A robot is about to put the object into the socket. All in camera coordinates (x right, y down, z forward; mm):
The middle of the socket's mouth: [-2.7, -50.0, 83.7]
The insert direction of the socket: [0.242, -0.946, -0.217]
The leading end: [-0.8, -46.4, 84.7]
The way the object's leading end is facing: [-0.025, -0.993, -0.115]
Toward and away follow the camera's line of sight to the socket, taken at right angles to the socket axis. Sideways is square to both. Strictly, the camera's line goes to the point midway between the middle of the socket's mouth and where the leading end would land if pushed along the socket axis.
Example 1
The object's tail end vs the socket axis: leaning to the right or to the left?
right

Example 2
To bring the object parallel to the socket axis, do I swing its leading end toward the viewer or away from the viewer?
toward

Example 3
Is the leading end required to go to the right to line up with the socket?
no
